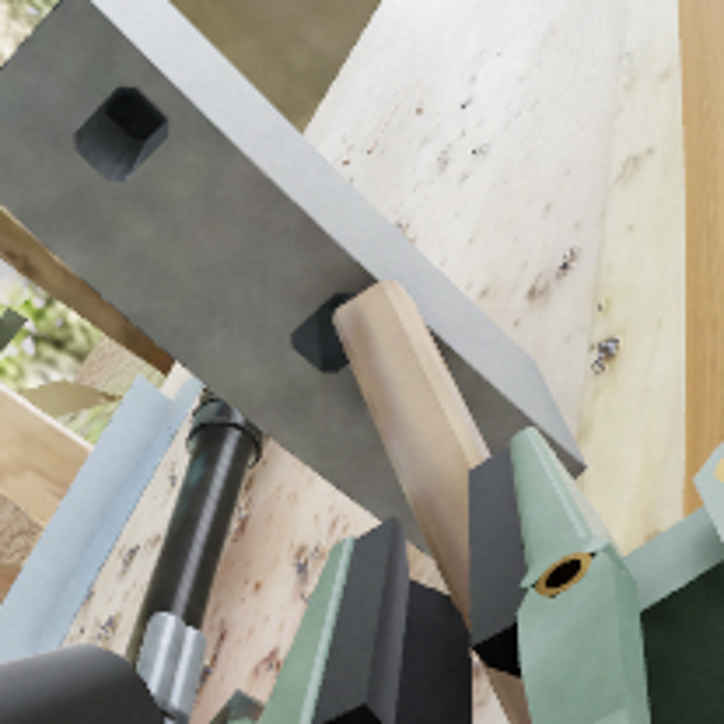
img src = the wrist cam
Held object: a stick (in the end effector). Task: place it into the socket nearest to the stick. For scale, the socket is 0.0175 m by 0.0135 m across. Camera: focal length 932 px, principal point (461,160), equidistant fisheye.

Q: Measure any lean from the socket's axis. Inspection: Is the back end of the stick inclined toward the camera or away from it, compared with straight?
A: The back end is inclined 22° away from the camera.
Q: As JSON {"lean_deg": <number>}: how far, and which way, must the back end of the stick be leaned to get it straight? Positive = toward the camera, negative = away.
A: {"lean_deg": 22}
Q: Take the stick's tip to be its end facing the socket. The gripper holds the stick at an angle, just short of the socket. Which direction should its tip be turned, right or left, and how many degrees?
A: Right, 11 degrees
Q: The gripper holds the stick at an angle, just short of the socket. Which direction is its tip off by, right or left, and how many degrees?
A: Left, 11 degrees
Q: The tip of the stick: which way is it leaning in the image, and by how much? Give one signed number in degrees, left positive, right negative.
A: 11°
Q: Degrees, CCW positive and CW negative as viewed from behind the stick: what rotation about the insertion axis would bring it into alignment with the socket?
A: 9°
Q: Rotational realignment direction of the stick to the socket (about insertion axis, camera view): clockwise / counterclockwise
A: counterclockwise
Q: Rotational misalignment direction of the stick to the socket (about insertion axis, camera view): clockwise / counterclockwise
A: clockwise
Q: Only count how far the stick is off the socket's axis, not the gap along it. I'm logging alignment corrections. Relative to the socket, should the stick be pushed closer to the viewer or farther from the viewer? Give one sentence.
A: It should be pushed farther from the viewer.
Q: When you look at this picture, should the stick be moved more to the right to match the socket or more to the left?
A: left
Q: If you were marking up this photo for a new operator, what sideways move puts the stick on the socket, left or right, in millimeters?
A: Left, 7.9 mm
